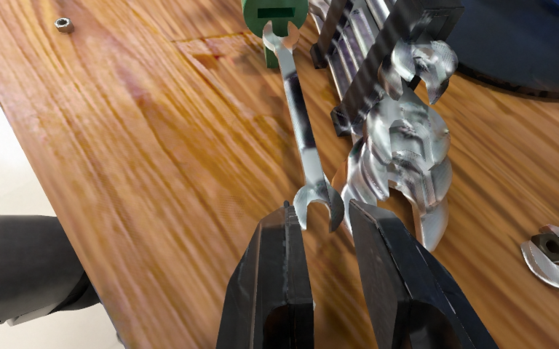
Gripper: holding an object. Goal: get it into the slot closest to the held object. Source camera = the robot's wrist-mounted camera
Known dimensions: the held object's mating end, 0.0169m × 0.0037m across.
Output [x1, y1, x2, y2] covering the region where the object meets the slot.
[210, 0, 360, 150]
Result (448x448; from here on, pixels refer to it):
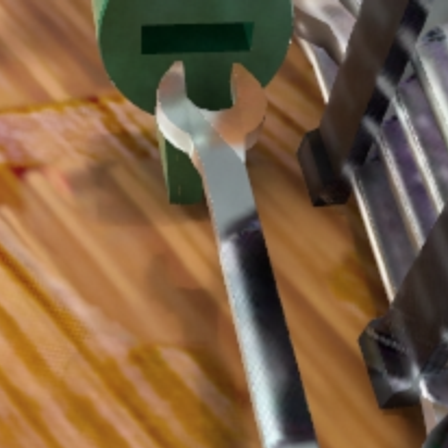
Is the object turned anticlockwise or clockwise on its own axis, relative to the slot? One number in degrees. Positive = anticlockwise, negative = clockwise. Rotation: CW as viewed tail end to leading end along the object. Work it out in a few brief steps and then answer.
Across its leading end, its midline runs from [166, 71] to [240, 69]
Matched to the slot, that would run from [166, 72] to [240, 68]
So it's rolled about 2° clockwise
Answer: -2
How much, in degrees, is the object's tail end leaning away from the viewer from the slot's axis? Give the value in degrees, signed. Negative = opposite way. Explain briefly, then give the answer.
Leading end at [203, 70]
50 mm back along its center line: [263, 339]
If it were straight, that would be at [260, 318]
The difference has a component of 22.7 px away from the viewer
At about 4.54 px/mm, that's 22.7 / 4.54 = 5.0 mm
Its tail end leans asin(5.0 / 50) = 6° that way, so its leading end points toward the viewer
Answer: 6
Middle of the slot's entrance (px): [197, 38]
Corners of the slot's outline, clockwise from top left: [141, 25], [254, 21], [250, 51], [141, 54]
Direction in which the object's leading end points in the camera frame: [-0.17, -0.92, 0.35]
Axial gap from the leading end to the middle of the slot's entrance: 7.9 mm
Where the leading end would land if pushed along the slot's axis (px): [196, 38]
